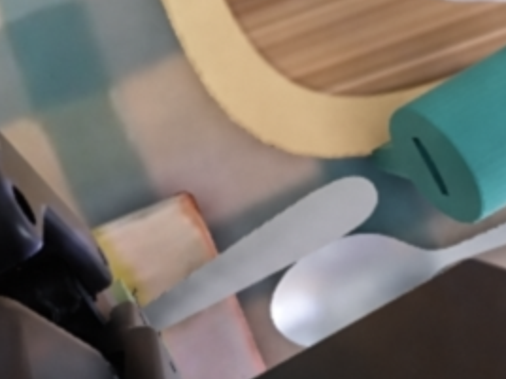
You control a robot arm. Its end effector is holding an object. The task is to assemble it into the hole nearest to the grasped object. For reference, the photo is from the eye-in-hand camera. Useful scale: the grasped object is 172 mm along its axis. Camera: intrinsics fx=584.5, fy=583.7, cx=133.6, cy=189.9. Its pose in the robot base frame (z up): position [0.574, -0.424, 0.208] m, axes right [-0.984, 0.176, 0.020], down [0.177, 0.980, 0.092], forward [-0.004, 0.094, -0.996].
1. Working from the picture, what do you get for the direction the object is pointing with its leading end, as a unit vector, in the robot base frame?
[-0.94, -0.33, -0.03]

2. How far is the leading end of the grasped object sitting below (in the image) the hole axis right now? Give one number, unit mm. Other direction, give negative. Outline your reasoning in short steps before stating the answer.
Leading end at x=374, y=187, hole at x=431, y=166
Gap along the axis ≈ 17.5 mm
Pushed straight in, it lands at x=427, y=156
Its miss has a component of 10.5 px up in the image
Scale that way ≈ 3.56 px/mm
Offset = 10.5 / 3.56 = 2.9 mm
=> -2.9

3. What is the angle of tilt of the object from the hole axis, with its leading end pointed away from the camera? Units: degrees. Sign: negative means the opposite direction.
2

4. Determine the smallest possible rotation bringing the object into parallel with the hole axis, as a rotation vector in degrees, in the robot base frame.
[-1, 2, 1]

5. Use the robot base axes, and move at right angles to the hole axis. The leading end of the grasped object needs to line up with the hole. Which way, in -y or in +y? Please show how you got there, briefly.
Move down in the image ≈ 3.0 mm, along [-0.33, 0.90, 0.29]
Move away from the camera ≈ 1.6 mm, along [-0.10, 0.28, -0.96]
y: 3.0 × 0.9 + 1.6 × 0.28 = 3.1 mm
=> +y
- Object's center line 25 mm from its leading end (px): x=299, y=230
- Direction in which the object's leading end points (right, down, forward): [0.87, -0.50, 0.00]
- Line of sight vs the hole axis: 67°
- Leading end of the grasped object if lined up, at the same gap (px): x=378, y=197
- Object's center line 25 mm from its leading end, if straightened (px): x=298, y=231
